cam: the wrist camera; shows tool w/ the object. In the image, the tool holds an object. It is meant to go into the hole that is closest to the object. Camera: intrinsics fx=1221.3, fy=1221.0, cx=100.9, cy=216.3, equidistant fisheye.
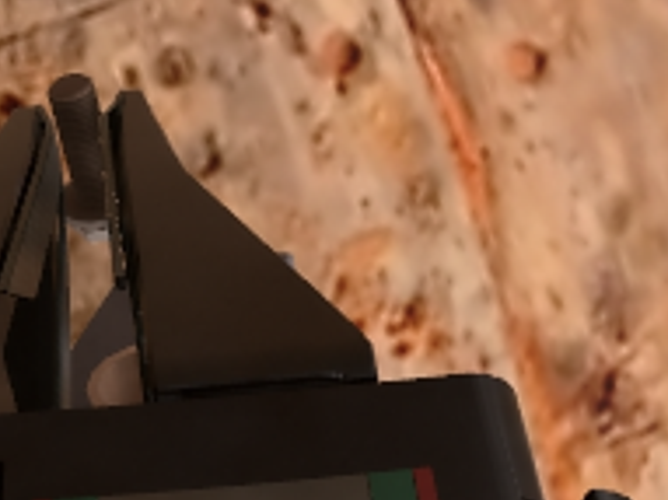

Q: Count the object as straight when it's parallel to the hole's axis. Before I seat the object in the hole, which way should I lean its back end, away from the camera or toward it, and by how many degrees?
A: Away from the camera, by 8 degrees.
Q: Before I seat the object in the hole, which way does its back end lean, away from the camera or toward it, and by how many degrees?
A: Toward the camera, by 8 degrees.
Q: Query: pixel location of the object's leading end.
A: x=106, y=224
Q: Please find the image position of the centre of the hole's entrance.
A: x=145, y=379
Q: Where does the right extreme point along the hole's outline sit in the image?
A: x=192, y=367
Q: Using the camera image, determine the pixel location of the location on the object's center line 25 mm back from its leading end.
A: x=71, y=92
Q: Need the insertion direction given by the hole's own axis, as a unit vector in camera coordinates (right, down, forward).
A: [0.21, 0.84, 0.51]
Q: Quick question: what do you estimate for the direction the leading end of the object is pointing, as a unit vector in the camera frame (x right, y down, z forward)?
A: [0.20, 0.76, 0.61]
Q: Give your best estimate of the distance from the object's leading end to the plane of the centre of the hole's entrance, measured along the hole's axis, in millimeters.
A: 31.0 mm
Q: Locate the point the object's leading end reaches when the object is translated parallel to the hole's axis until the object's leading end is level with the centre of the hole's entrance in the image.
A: x=144, y=377
